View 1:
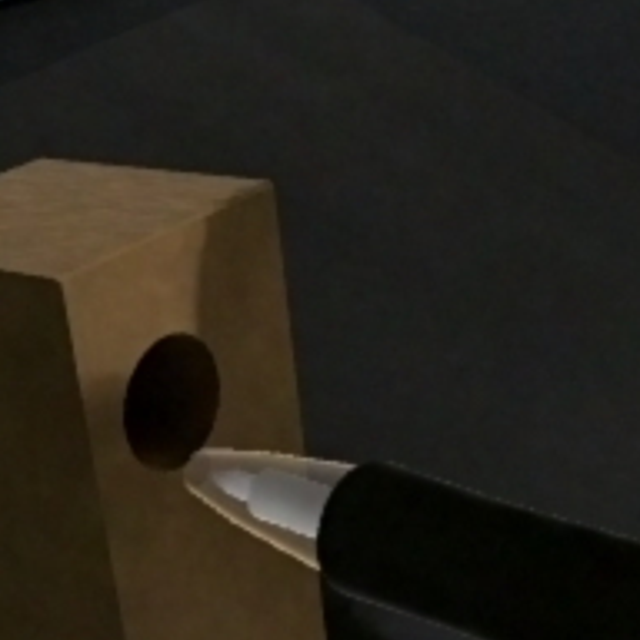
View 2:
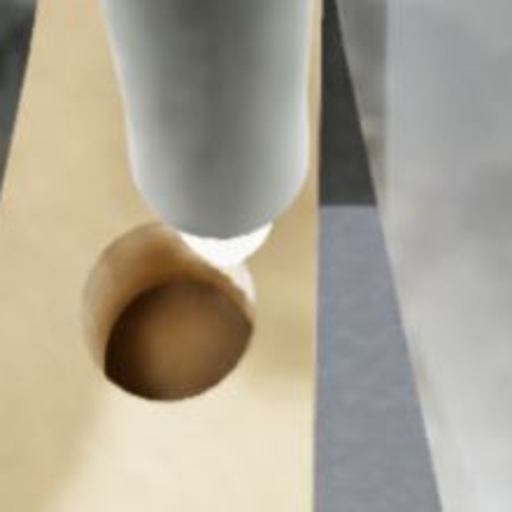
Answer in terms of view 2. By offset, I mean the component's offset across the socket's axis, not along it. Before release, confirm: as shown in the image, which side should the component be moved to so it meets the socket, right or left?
Left
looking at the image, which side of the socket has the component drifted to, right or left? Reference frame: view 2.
right
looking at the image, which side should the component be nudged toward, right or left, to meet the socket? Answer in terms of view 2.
left
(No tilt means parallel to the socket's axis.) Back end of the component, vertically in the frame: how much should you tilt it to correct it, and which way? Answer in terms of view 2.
4°, down
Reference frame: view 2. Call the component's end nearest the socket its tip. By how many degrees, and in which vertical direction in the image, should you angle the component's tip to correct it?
4° up
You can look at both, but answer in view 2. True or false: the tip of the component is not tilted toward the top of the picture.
True
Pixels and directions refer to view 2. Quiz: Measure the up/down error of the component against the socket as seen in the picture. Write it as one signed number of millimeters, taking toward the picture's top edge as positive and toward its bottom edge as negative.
+3 mm
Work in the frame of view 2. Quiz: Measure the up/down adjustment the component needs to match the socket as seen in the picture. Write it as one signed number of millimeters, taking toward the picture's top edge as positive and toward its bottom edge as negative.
-3 mm
